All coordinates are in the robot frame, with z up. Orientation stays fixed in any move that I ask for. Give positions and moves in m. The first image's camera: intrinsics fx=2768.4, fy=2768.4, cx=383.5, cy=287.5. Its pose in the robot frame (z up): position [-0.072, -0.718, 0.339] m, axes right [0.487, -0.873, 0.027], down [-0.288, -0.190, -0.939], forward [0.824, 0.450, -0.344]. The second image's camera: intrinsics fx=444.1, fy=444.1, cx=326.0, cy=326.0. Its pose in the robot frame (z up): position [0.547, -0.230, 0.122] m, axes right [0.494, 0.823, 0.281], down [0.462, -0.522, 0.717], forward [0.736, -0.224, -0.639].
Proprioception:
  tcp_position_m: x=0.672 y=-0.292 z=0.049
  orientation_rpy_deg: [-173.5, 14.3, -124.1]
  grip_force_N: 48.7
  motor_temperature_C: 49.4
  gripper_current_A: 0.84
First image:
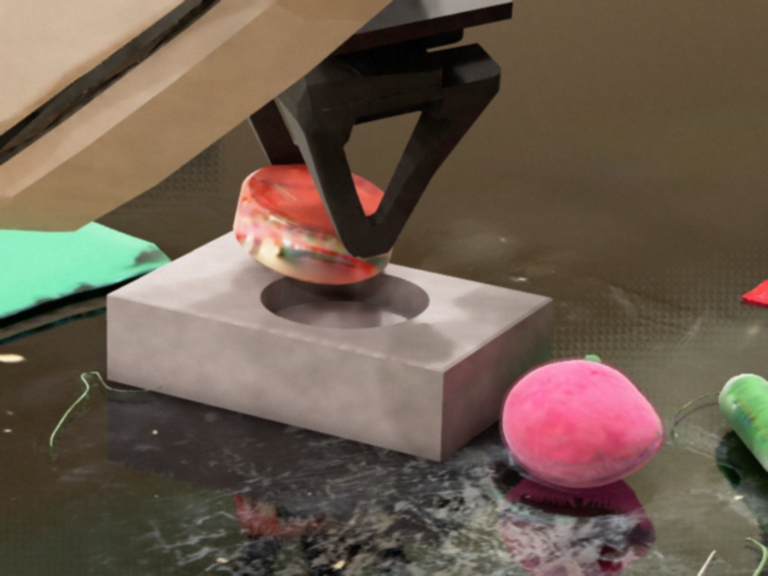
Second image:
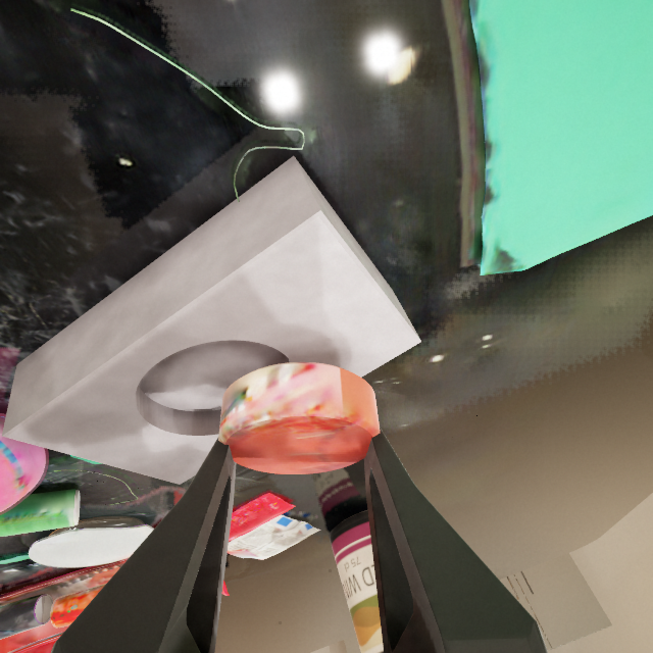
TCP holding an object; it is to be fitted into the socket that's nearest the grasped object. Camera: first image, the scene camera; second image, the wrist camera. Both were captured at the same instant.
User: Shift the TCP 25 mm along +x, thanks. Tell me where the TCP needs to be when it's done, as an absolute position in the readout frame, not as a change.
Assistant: x=0.697 y=-0.292 z=0.049
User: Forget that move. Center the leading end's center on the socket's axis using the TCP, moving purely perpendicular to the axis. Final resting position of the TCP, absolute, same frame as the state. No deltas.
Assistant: x=0.657 y=-0.314 z=0.049
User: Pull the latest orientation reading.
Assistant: [-173.5, 14.3, -124.1]
